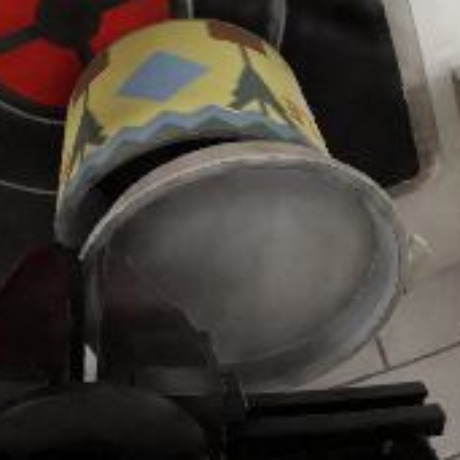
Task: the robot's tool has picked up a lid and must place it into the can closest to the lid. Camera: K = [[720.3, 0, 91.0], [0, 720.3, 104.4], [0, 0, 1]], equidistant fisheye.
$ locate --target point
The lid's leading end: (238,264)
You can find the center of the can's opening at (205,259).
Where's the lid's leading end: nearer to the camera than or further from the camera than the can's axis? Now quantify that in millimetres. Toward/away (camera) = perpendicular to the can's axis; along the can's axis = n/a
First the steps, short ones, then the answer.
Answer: Leading end at (238,264), can at (205,259)
Gap along the axis ≈ 6.1 mm
Pushed straight in, it lands at (234,243)
Its miss has a component of 10.3 px nearer to the camera
Scale that way ≈ 3.61 px/mm
Offset = 10.3 / 3.61 = 2.9 mm
Final answer: 2.9 mm nearer
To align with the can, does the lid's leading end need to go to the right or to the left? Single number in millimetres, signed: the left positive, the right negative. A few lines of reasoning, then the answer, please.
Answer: Leading end at (238,264), can at (205,259)
Gap along the axis ≈ 6.1 mm
Pushed straight in, it lands at (234,243)
Its miss has a component of 30.8 px to the right
Scale that way ≈ 4.9 px/mm
Offset = 30.8 / 4.9 = 6.3 mm
Final answer: 6.3
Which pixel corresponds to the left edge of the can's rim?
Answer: (66,281)
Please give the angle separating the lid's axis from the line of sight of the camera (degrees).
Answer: 44
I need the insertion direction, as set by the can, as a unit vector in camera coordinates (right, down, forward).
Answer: [0.03, -0.50, 0.87]
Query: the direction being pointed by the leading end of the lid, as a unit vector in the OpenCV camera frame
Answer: [0.01, -0.50, 0.87]
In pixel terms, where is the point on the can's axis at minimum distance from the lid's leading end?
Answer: (208,279)
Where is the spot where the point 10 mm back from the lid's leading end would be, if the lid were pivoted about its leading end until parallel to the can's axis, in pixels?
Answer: (245,300)
